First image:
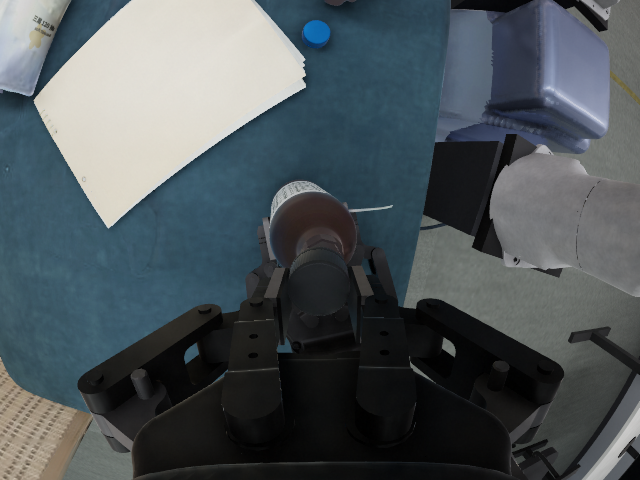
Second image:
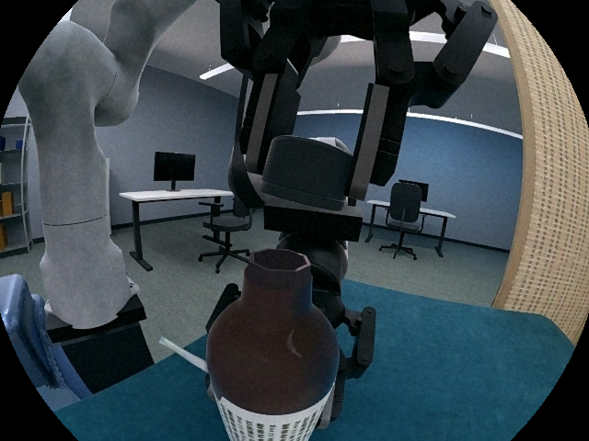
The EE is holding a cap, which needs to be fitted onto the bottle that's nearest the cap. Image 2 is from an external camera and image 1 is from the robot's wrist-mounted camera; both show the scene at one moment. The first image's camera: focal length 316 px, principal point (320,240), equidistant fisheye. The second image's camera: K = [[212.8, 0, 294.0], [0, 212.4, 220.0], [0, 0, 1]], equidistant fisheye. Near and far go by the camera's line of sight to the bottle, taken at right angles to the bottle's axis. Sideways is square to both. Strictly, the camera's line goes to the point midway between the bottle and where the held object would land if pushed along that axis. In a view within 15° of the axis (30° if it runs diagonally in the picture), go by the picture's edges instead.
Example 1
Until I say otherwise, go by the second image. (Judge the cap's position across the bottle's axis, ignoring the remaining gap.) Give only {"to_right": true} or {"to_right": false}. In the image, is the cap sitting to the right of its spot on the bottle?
{"to_right": true}
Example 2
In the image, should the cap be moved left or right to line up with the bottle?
Left
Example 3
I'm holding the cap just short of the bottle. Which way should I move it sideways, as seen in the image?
Left.
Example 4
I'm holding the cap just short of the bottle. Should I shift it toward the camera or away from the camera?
I should shift it away from the camera.
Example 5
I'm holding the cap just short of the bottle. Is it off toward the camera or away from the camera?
It's off toward the camera.
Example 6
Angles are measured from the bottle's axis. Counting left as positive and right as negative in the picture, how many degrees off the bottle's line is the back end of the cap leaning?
-9°
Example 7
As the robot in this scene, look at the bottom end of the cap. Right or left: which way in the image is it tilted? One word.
left
